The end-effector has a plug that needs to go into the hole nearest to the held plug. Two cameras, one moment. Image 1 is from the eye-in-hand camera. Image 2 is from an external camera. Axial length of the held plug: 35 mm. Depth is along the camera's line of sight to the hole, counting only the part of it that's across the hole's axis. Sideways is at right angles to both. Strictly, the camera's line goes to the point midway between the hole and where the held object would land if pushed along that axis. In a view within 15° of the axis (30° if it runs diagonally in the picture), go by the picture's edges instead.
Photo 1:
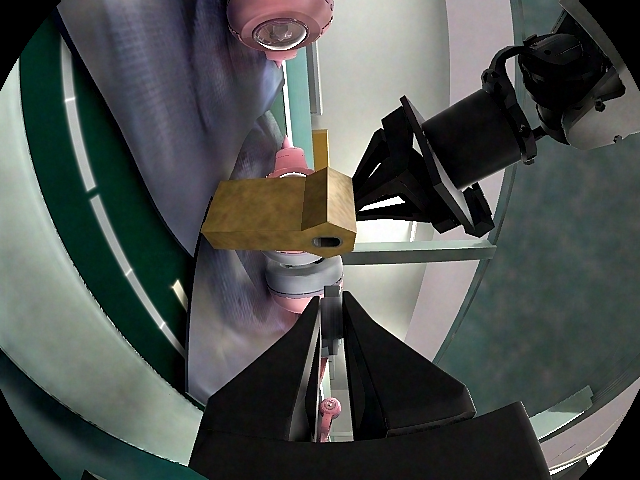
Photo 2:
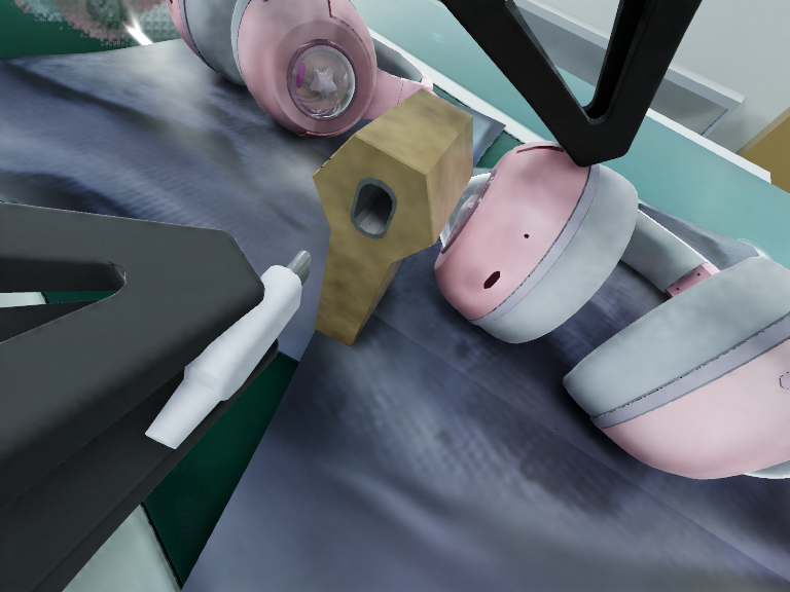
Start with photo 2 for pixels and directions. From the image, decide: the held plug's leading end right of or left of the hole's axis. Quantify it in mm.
Left, 2.7 mm
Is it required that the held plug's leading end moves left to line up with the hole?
No
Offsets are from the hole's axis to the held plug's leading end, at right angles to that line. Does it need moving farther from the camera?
Yes.
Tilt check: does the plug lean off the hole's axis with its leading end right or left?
Left
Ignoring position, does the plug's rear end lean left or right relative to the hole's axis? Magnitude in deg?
Right, 3.8°
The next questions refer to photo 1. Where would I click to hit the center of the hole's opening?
[327, 242]
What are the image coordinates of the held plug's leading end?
[331, 286]
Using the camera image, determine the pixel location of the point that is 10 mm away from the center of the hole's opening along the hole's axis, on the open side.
[327, 257]
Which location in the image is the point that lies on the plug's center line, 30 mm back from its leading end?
[333, 345]
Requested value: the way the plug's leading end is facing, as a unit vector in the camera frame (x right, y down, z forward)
[0.00, -0.86, 0.51]
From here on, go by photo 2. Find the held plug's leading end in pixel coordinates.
[304, 265]
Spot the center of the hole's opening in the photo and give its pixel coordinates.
[372, 210]
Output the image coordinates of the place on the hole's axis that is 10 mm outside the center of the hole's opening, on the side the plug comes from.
[354, 230]
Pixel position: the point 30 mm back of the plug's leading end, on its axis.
[188, 407]
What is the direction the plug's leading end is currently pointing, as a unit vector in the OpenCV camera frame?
[0.31, -0.69, 0.66]
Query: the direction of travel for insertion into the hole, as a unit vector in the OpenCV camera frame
[0.39, -0.67, 0.64]
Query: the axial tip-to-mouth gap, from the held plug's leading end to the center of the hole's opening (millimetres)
28.3 mm
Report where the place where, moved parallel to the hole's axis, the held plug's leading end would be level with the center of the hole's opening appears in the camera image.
[368, 199]
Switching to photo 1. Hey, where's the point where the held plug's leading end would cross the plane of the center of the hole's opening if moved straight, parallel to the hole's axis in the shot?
[331, 240]
